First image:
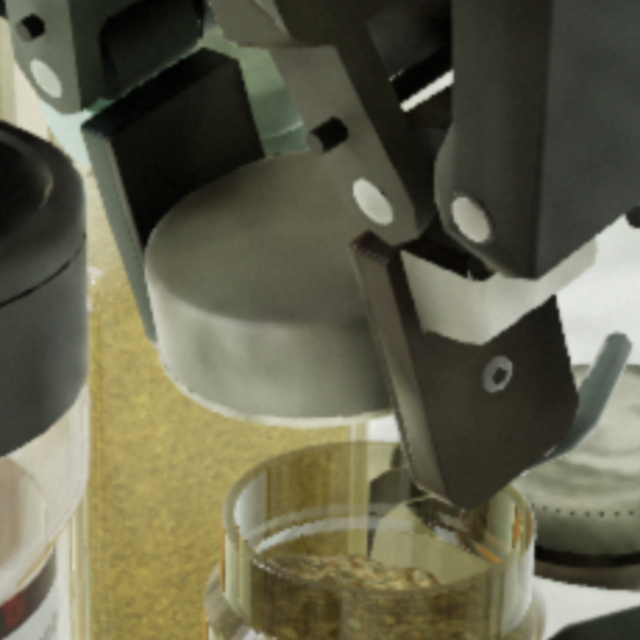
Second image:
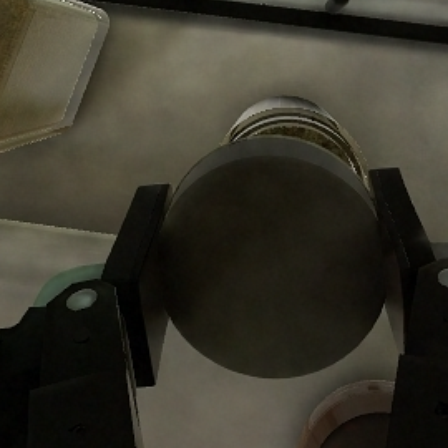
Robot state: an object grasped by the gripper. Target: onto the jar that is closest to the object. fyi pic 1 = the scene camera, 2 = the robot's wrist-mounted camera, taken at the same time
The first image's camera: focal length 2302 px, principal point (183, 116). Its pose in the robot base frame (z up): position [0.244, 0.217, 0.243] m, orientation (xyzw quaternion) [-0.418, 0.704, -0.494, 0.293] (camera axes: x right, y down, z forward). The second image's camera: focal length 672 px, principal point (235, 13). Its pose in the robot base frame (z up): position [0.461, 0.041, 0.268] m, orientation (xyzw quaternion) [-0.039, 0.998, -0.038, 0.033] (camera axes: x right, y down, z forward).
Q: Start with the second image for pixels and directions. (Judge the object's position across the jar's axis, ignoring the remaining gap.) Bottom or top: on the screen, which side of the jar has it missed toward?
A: bottom
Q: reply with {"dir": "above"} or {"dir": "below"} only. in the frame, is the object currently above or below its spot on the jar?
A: {"dir": "below"}
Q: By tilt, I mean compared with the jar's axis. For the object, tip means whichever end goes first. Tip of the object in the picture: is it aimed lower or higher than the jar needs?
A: higher
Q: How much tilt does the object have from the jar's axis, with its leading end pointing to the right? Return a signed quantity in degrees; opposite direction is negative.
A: 0
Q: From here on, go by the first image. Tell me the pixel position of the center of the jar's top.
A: (377, 512)
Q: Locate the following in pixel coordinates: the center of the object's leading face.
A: (341, 323)
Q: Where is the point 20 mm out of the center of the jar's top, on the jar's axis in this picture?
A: (382, 368)
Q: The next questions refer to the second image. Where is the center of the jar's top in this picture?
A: (289, 199)
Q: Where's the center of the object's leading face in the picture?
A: (272, 239)
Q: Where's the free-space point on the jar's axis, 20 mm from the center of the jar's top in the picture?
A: (291, 217)
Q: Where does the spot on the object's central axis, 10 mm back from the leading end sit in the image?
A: (271, 262)
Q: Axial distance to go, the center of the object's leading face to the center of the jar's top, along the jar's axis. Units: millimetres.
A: 25 mm
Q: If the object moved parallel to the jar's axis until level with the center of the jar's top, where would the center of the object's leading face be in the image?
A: (272, 213)
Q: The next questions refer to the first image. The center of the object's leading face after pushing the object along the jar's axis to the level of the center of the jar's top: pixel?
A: (336, 506)
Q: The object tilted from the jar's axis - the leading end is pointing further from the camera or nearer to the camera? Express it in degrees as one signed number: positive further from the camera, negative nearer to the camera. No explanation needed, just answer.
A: 7
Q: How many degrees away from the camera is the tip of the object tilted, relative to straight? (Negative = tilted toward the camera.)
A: 7°
